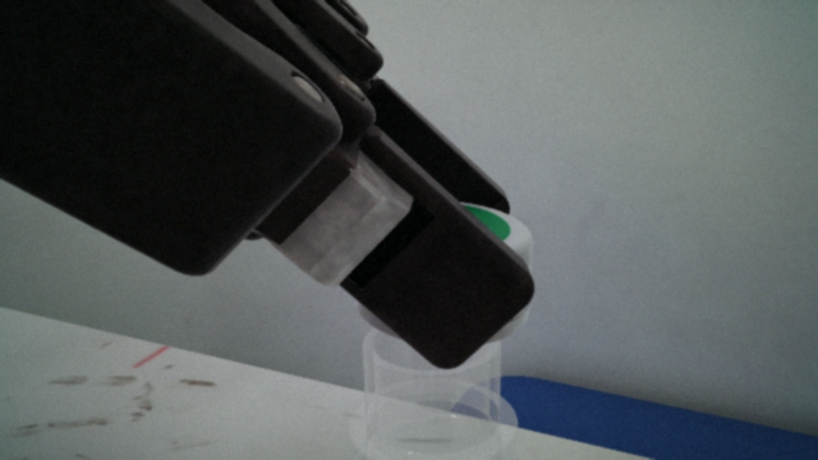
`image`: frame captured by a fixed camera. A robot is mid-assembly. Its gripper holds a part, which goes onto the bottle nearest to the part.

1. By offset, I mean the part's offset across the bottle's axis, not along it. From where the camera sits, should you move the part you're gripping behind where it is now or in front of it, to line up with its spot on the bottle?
In front
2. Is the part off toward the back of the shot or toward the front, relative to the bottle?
Toward the back
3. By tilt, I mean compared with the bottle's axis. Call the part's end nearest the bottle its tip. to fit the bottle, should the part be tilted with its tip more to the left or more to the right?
right
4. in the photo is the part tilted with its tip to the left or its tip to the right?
left
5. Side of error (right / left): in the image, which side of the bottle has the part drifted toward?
Right
